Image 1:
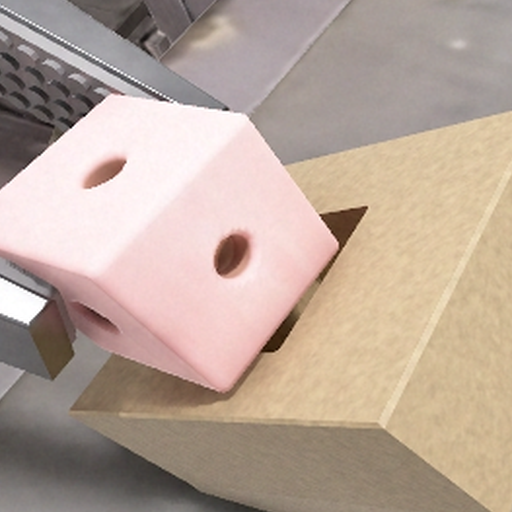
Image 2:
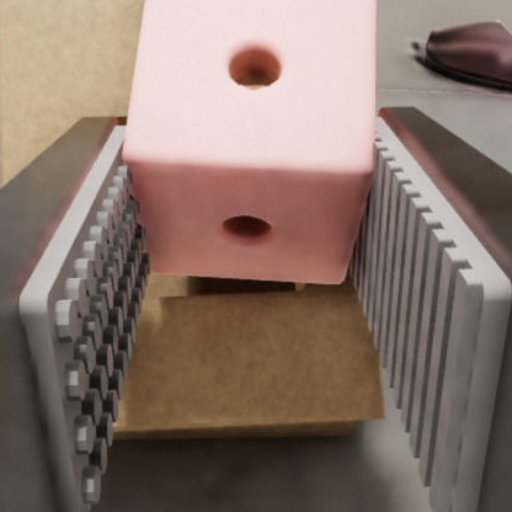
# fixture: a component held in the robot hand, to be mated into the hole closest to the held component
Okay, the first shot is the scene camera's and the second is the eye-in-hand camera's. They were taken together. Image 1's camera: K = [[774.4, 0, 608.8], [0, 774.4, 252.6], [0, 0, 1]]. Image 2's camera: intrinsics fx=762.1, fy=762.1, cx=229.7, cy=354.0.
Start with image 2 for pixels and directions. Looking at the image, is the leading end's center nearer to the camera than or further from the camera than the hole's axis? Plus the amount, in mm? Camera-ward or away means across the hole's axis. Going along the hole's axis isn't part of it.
Nearer, 0.5 mm

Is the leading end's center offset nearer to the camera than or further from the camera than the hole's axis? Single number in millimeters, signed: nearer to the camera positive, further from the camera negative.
0.5

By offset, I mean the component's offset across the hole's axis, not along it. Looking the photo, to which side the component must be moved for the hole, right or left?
Left

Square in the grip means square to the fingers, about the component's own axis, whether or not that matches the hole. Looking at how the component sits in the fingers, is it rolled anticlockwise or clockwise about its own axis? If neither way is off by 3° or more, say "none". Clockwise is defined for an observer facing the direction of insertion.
Clockwise

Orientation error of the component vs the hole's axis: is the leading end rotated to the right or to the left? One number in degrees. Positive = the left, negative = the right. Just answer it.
-1

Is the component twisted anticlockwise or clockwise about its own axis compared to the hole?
Clockwise

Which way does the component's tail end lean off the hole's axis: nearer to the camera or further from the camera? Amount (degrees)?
Further, 16°

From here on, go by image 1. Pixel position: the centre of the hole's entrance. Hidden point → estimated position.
(270, 280)

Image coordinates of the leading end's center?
(225, 297)

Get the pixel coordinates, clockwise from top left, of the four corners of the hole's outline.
(264, 224), (370, 205), (277, 352), (168, 356)

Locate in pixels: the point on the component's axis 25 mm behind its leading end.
(122, 192)

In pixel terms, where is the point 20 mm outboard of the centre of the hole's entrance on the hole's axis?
(176, 201)

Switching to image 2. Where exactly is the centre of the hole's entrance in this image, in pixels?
(208, 202)

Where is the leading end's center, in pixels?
(251, 197)

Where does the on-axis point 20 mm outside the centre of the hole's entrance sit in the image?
(203, 160)

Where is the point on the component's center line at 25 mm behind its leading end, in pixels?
(254, 88)

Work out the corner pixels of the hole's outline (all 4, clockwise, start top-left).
(111, 116), (295, 108), (306, 290), (118, 299)

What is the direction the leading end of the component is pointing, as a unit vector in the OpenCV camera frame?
[0.01, 0.36, 0.93]

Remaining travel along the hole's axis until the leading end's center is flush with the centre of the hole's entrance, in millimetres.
4.3 mm

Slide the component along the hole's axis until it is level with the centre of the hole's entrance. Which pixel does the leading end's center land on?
(251, 205)

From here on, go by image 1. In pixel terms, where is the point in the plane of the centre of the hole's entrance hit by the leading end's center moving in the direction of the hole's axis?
(244, 313)

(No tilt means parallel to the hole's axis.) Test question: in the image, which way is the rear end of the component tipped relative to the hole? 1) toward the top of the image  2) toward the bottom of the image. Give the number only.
1
